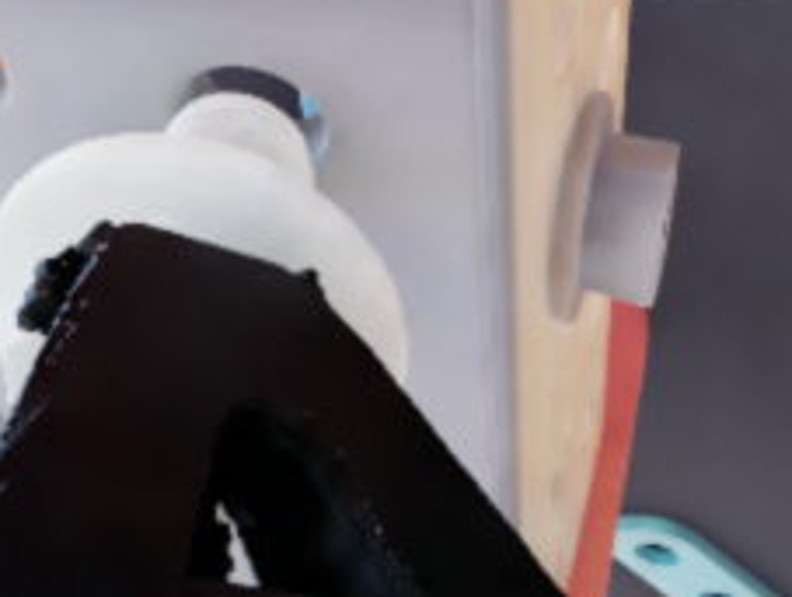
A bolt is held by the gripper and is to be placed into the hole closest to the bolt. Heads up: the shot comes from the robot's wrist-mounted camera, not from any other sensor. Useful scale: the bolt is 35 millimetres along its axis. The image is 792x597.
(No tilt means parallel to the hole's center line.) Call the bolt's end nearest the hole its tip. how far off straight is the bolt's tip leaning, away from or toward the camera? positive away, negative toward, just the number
+14°
